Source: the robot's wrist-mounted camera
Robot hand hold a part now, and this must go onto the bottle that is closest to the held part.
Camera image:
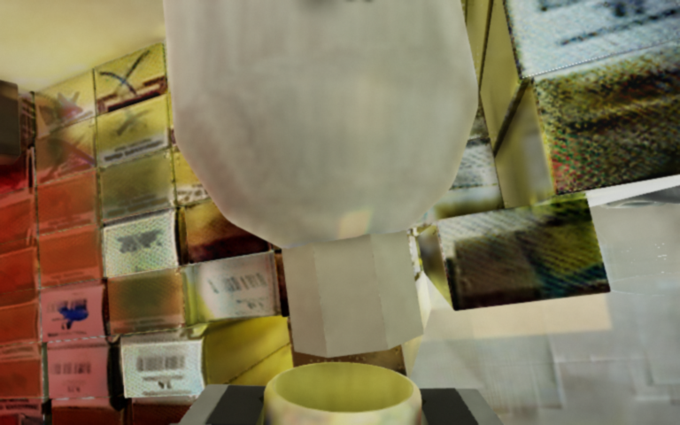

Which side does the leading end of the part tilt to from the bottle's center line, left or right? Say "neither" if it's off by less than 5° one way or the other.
Right
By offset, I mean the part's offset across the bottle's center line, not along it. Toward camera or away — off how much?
3 mm away from the camera.
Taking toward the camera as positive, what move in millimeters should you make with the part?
3 mm
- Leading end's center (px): [342, 382]
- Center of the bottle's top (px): [359, 336]
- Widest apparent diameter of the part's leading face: 157 px
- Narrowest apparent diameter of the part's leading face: 56 px
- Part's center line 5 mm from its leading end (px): [342, 406]
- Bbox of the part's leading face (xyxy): [264, 360, 421, 417]
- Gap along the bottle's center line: 10 mm
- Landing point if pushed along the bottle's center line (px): [336, 337]
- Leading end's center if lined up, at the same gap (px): [366, 383]
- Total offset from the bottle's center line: 6 mm
